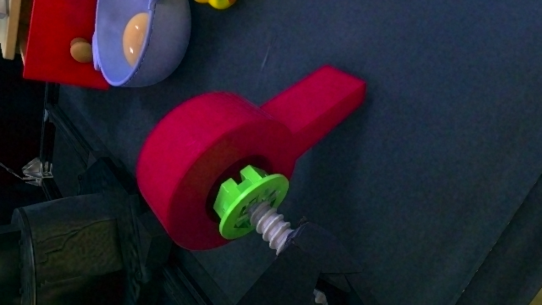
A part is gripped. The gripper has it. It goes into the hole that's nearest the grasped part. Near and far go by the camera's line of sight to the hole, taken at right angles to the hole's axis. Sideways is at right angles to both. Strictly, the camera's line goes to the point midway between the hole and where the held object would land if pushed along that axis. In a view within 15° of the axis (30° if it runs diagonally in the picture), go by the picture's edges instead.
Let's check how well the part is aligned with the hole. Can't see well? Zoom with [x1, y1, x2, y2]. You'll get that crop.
[160, 100, 320, 260]
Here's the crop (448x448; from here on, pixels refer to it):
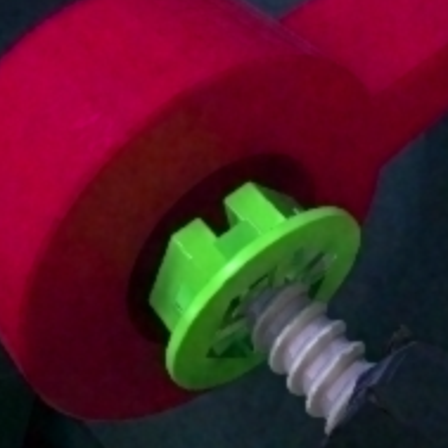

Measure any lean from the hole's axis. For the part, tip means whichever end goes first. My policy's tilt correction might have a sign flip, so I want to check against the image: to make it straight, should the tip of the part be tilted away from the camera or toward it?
The tip should be tilted away from the camera.

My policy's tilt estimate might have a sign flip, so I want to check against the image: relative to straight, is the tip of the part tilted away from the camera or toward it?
The tip is tilted toward the camera.

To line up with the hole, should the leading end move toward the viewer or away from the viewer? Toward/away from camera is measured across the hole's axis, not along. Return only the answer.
away

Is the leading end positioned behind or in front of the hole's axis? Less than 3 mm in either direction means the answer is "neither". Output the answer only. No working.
in front

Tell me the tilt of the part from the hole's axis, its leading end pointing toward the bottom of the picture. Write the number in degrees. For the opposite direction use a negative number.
-4

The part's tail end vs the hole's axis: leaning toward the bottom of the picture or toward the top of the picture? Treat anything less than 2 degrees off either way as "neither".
down

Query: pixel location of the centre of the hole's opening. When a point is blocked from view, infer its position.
(228, 252)

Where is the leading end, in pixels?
(221, 245)

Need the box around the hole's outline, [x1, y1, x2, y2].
[127, 152, 315, 344]

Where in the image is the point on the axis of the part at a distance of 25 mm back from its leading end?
(327, 367)

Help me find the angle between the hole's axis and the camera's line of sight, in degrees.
56 degrees

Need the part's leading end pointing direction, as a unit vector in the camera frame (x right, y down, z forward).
[-0.64, -0.62, 0.46]

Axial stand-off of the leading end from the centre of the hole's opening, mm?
3.2 mm

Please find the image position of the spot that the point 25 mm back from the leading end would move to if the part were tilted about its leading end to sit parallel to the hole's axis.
(330, 353)

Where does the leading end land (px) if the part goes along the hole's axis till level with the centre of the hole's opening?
(208, 233)

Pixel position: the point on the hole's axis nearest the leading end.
(240, 264)
